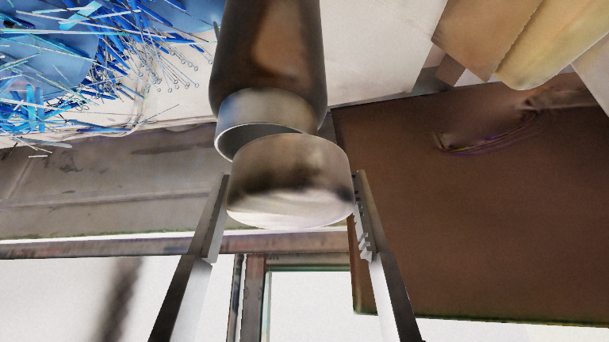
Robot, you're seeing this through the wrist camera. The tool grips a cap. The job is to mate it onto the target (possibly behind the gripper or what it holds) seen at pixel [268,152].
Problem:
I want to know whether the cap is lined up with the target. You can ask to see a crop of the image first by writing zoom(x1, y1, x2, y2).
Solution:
zoom(110, 20, 410, 320)
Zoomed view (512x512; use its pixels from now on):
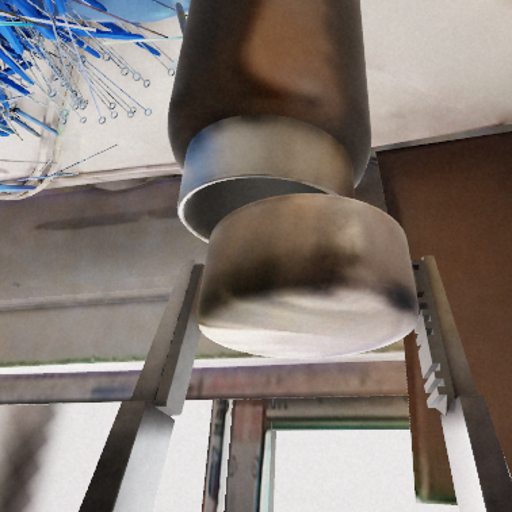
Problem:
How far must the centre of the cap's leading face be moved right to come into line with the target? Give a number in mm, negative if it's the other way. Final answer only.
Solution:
-14.0
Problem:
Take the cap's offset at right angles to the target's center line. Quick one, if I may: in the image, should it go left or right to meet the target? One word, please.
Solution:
left
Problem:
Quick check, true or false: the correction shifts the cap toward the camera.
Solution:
True
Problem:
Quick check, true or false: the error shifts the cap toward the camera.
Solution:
False
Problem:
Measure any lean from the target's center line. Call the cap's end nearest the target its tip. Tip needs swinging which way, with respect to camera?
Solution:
Toward the camera.
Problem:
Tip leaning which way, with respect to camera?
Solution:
Away from the camera.
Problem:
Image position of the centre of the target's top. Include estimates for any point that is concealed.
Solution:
(270, 225)
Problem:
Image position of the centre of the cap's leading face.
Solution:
(309, 257)
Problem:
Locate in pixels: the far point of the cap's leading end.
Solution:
(305, 297)
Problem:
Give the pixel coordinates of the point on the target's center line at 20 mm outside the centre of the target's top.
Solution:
(267, 280)
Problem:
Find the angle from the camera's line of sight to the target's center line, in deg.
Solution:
62.7
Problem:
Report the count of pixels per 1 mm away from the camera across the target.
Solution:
1.3
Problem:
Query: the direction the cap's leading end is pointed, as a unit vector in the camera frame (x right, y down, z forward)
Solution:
[-0.04, -0.86, 0.51]
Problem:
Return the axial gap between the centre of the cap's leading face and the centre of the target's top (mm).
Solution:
9.4
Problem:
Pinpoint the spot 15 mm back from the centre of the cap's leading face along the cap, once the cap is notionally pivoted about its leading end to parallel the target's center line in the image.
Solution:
(309, 298)
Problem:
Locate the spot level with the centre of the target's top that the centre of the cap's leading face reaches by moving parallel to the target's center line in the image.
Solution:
(309, 234)
